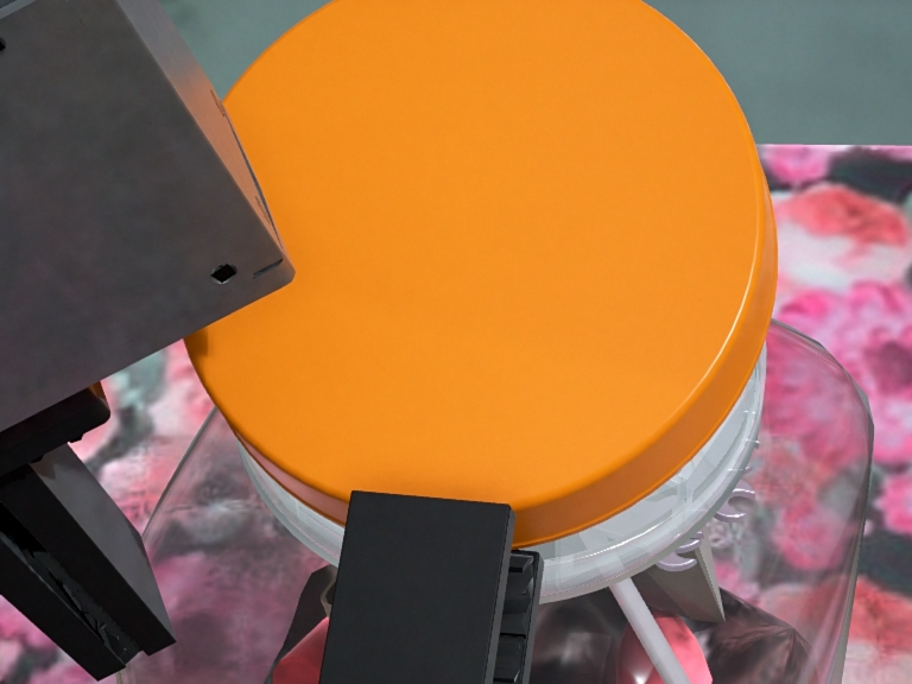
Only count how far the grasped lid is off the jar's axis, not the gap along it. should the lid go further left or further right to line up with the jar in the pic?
further right
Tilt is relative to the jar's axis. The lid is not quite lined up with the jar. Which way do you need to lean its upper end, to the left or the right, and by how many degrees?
To the right, 9°
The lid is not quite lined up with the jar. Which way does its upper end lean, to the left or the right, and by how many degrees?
To the left, 9°
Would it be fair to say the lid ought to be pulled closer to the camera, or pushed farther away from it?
pushed
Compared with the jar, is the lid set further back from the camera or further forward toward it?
Further forward
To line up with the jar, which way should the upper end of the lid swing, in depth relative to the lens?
Away from the lens
